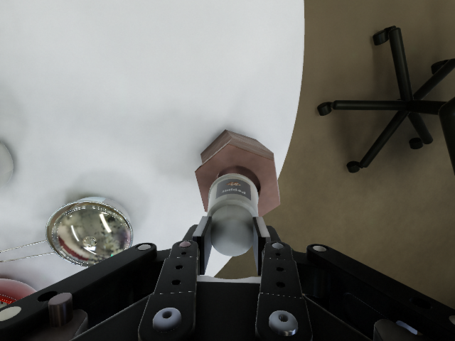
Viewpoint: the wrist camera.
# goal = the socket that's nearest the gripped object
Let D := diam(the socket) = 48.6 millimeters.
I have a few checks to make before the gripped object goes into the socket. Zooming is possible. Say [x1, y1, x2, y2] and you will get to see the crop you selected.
[160, 140, 290, 270]
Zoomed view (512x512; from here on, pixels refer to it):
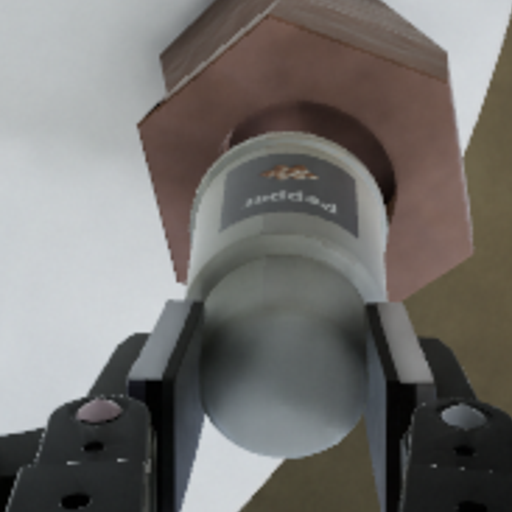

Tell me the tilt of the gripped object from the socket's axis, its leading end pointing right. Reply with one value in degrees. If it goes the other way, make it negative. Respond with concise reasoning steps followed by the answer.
Leading end at [288, 223]
50 mm back along its center line: [284, 325]
If it were straight, that would be at [247, 339]
The difference has a component of 31.0 px right
At about 5.42 px/mm, that's 31.0 / 5.42 = 5.7 mm
Its rear end leans asin(5.7 / 50) = 7° that way, so its leading end points left
Answer: -7

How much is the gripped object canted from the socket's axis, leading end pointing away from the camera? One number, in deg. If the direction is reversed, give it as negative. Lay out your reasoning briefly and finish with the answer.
If it were straight, the gripped object would be seen about 27° from end-on
It's seen about 22° from end-on
Its rear end leans 27 - 22 = 5° towards the camera, so its leading end points away from the camera
Answer: 5

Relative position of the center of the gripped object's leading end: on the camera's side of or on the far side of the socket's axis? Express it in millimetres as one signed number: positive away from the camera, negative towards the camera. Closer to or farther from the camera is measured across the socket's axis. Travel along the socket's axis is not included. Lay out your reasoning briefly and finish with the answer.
Leading end at [288, 223], socket at [303, 189]
Gap along the axis ≈ 21.9 mm
Pushed straight in, it lands at [301, 187]
Its miss has a component of 1.0 px towards the camera
Scale that way ≈ 3.47 px/mm
Offset = 1.0 / 3.47 = 0.3 mm
Answer: -0.3

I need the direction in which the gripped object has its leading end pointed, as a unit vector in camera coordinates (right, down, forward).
[0.04, -0.26, 0.96]

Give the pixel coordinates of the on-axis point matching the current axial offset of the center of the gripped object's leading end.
[290, 225]
